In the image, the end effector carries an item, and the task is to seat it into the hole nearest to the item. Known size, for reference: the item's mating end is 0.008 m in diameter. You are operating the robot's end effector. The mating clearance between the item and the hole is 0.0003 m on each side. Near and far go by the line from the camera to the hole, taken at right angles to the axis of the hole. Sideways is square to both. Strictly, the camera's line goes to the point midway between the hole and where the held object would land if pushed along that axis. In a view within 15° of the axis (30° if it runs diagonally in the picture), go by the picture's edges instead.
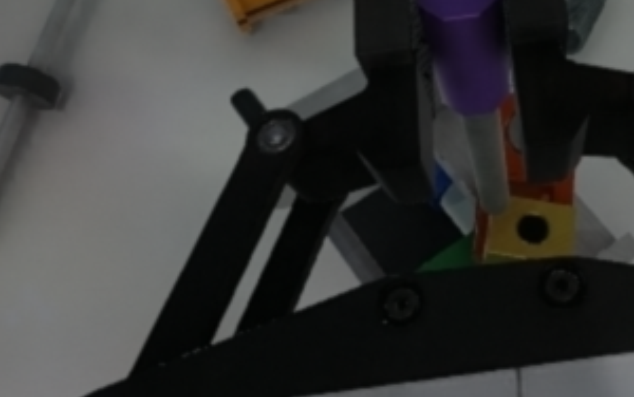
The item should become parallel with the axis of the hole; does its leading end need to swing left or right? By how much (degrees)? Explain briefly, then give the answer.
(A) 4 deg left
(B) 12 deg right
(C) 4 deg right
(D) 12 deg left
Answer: Leading end at (496, 208)
50 mm back along its center line: (477, 95)
If it were straight, that would be at (529, 111)
The difference has a component of 54.6 px left
At about 5.16 px/mm, that's 54.6 / 5.16 = 10.6 mm
Its back end leans asin(10.6 / 50) = 12° that way, so its leading end points right
So: D
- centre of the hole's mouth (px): (533, 228)
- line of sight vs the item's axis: 26 deg
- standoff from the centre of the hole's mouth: 3.5 mm
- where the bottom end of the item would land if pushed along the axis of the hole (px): (494, 212)
